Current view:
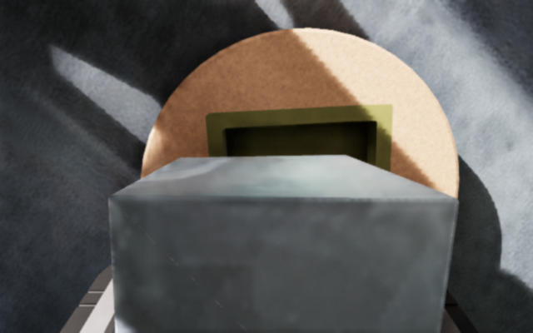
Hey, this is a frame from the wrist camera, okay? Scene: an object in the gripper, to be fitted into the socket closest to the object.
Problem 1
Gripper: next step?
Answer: Turn the object 2° counterclockwise, as seen from its rear end. Shift the object 21 mm right and 5 mm toward the camera. Then guide it straight in.
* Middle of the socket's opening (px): (301, 199)
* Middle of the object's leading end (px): (264, 235)
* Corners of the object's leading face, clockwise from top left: (178, 156), (346, 154), (340, 305), (188, 309)
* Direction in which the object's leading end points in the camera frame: [-0.02, -0.18, 0.98]
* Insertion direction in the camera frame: [-0.03, -0.20, 0.98]
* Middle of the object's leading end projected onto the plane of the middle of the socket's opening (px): (263, 217)
